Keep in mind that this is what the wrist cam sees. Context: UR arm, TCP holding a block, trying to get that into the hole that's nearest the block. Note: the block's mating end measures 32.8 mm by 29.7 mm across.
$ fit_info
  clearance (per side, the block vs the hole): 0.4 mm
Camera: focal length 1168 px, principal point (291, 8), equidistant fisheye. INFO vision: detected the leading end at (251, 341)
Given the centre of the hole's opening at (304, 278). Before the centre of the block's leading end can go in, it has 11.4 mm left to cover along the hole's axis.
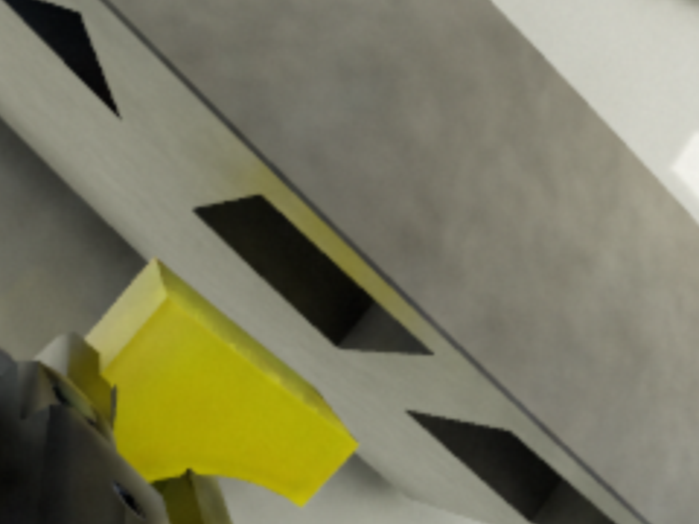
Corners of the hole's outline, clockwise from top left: (190, 209), (261, 188), (437, 357), (337, 348)
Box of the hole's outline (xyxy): [190, 188, 437, 357]
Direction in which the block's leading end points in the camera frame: [0.65, -0.75, 0.14]
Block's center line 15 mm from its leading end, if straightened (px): (174, 429)
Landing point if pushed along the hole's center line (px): (307, 276)
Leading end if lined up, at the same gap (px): (248, 343)
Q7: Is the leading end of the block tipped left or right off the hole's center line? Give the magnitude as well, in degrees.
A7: 0°
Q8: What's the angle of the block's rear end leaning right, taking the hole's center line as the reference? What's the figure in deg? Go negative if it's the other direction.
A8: 0
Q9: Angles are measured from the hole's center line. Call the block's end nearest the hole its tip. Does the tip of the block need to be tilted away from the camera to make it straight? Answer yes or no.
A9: yes
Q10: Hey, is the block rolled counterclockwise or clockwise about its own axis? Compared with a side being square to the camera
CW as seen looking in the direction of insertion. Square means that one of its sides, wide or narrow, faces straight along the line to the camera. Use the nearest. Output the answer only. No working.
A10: Clockwise
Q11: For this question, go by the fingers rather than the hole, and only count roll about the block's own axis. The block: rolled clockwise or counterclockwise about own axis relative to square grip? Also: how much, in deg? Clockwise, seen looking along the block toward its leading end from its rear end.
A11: 1° counterclockwise
